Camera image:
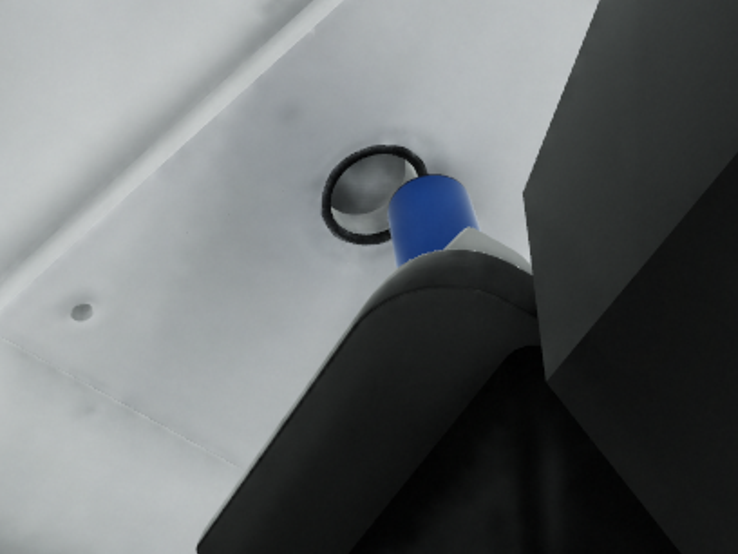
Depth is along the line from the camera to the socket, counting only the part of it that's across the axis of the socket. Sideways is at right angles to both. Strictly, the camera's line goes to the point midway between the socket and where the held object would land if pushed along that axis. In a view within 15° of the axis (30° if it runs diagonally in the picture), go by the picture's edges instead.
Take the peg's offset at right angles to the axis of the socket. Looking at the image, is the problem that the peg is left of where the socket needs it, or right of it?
It's right of it.
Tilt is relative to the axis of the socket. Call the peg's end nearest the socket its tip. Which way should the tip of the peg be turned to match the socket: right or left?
Left
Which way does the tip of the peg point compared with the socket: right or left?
Right
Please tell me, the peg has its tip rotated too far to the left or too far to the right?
Too far to the right.
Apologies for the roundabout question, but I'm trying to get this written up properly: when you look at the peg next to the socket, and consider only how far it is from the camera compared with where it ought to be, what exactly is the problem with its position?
It's too far from the camera
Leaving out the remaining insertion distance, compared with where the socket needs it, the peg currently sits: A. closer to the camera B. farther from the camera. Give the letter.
B
